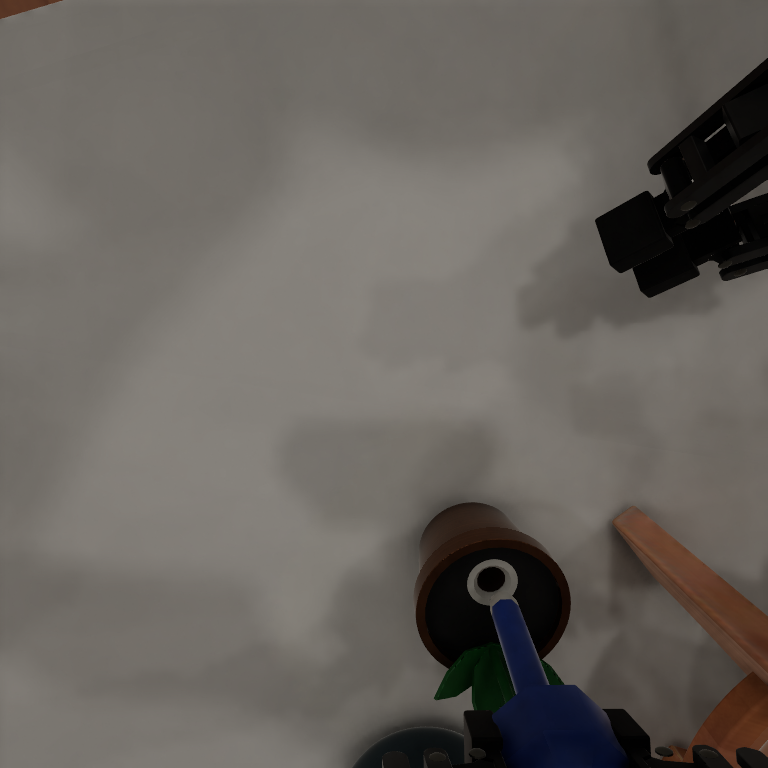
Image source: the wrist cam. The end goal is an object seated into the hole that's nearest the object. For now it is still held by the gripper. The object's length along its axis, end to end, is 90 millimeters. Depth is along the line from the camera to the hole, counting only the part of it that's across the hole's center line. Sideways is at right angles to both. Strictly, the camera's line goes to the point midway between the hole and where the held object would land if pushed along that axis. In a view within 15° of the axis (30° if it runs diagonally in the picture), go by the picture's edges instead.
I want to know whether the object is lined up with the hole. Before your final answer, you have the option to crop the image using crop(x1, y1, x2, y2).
crop(400, 500, 570, 670)
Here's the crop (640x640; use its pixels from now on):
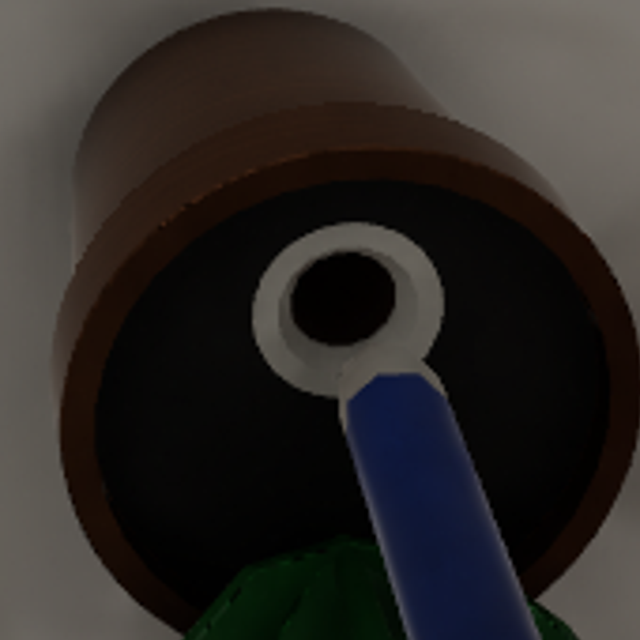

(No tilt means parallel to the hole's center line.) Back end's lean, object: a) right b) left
b

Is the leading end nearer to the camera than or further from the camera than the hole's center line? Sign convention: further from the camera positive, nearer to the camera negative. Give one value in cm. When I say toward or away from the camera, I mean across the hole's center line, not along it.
-0.73

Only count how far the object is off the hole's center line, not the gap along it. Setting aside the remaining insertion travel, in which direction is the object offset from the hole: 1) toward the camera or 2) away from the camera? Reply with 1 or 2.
1

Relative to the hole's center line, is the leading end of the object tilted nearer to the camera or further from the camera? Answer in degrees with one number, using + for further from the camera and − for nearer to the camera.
1

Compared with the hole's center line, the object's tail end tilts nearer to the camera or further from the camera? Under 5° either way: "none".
none
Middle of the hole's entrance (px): [348, 311]
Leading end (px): [383, 379]
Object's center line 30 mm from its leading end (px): [449, 568]
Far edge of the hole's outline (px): [371, 365]
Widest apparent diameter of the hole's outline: 132 px
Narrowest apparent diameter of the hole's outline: 117 px
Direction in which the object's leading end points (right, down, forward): [-0.01, -0.22, 0.97]
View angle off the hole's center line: 33°
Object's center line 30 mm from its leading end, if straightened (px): [465, 568]
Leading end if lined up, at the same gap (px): [402, 437]
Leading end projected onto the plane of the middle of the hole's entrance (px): [329, 257]
